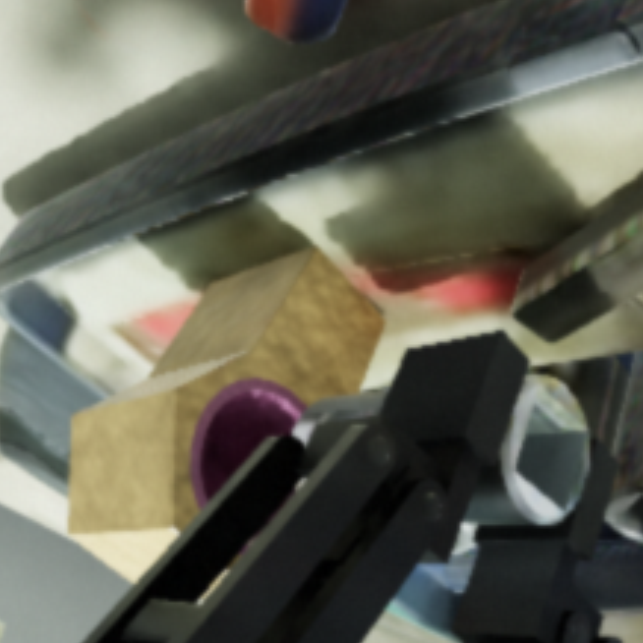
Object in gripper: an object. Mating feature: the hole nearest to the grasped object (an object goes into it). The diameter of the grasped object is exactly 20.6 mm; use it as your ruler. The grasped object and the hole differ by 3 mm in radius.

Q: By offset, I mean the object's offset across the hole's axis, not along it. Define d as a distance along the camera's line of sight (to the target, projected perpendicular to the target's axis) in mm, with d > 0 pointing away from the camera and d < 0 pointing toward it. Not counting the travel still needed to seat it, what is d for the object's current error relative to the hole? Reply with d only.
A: 9.3
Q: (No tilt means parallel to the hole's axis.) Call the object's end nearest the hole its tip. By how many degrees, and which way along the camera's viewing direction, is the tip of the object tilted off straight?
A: 3.6° away from the camera
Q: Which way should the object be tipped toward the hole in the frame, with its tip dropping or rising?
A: dropping
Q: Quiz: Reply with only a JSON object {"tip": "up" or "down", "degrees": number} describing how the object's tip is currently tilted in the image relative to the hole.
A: {"tip": "up", "degrees": 4.0}
